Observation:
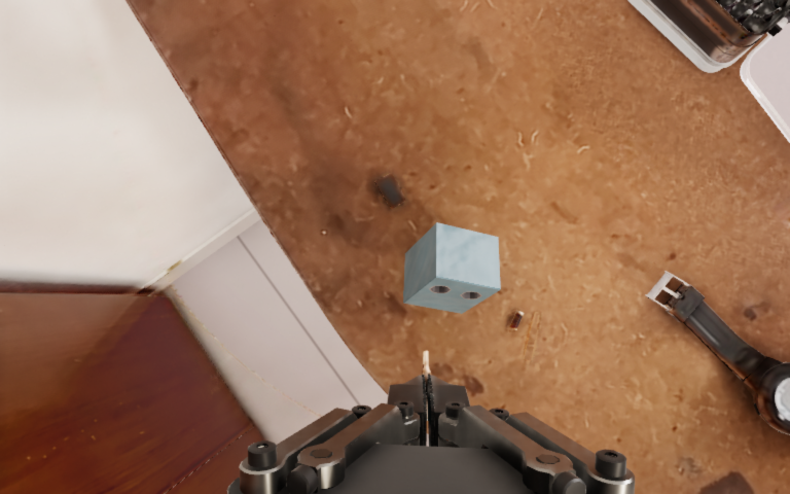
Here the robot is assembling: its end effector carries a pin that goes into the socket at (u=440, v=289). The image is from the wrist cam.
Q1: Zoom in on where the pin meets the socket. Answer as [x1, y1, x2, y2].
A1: [350, 240, 520, 410]
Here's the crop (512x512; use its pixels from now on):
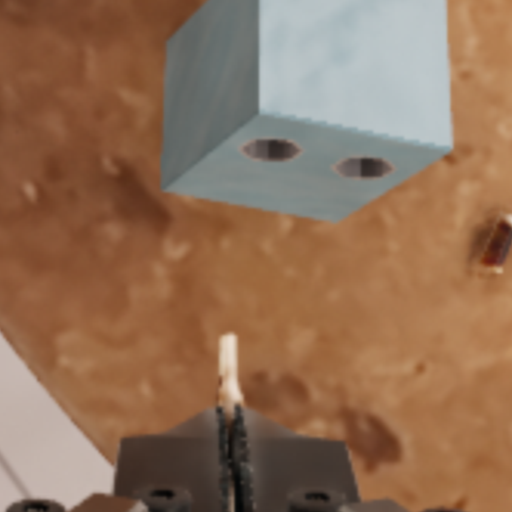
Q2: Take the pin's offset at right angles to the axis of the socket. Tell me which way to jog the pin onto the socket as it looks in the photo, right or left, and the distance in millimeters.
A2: Right, 6.0 millimeters
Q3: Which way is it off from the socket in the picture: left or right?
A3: Left
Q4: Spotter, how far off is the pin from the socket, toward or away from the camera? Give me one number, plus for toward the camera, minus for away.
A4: +2.2 mm
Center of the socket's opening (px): [270, 150]
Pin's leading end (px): [228, 336]
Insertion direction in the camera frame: [0.04, -0.90, 0.44]
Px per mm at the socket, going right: 6.5
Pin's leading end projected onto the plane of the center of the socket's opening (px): [232, 144]
